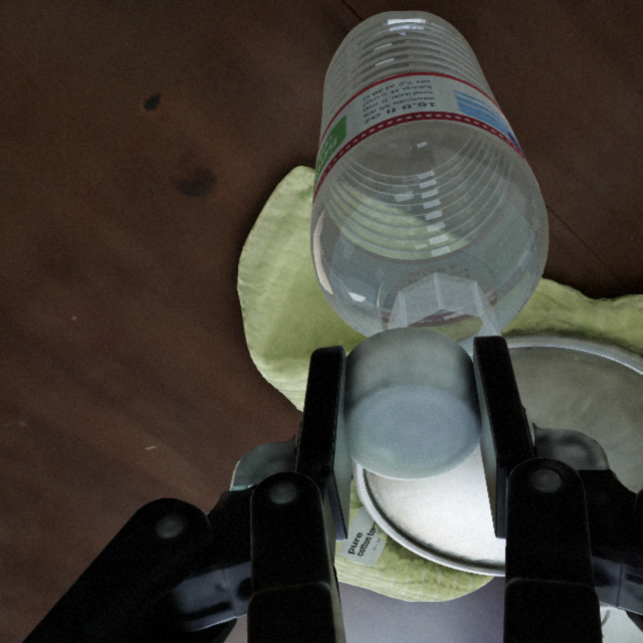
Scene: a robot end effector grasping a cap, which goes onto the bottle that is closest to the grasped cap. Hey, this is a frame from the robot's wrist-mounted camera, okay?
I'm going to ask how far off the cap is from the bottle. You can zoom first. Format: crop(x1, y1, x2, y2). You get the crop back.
crop(220, 200, 560, 540)
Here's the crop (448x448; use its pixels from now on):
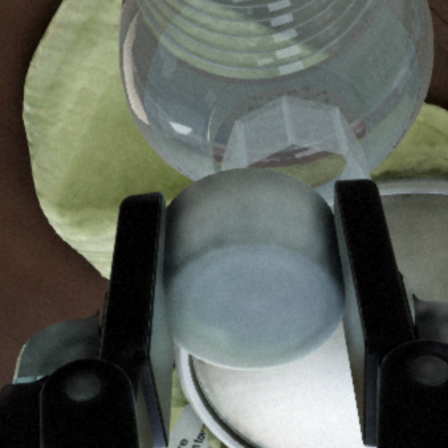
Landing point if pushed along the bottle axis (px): [245, 226]
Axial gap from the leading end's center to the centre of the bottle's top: 3.3 mm
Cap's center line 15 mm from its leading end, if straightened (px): [253, 299]
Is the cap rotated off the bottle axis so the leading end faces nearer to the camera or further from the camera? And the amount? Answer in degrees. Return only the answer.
Nearer, 1°
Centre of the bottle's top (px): [299, 197]
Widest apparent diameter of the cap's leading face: 179 px
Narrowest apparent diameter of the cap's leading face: 136 px
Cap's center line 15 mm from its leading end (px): [250, 301]
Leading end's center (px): [247, 238]
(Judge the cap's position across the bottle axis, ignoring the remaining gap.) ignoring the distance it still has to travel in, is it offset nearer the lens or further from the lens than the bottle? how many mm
further from the lens, 4.6 mm
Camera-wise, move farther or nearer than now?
Nearer
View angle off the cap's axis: 40°
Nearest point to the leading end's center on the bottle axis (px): [301, 210]
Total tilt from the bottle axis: 2°
